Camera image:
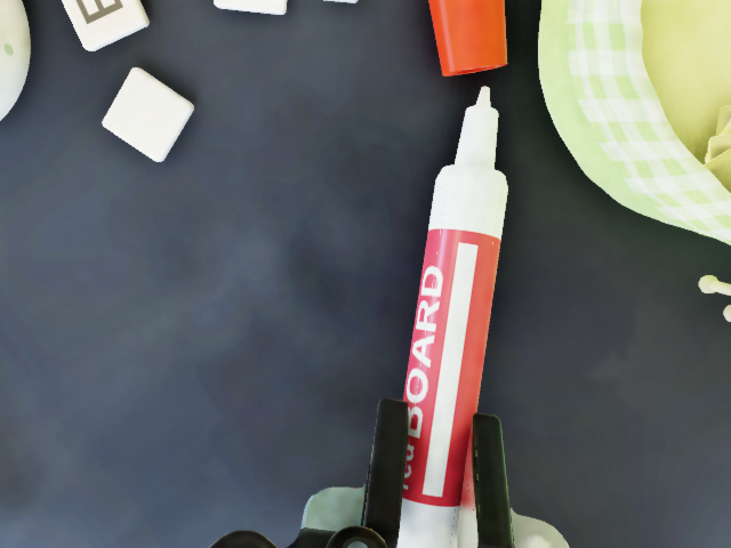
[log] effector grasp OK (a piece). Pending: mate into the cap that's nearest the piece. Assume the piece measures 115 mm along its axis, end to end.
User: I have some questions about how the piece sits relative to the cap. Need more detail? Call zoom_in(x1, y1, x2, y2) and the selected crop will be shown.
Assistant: zoom_in(400, 0, 570, 170)
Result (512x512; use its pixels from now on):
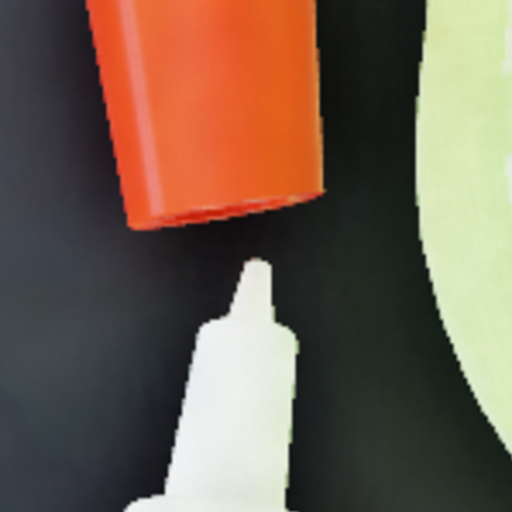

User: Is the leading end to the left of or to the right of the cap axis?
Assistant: Right

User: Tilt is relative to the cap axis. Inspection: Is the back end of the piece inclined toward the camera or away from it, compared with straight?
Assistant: The back end is inclined 19° toward the camera.

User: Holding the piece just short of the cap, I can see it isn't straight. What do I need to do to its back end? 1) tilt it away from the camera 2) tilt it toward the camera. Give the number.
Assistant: 1

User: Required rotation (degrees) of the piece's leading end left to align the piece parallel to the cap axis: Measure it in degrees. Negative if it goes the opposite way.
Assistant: 14
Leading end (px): (258, 263)
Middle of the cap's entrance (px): (225, 211)
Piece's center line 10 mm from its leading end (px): (241, 379)
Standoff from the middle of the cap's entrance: 4.6 mm
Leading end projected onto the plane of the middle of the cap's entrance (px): (251, 206)
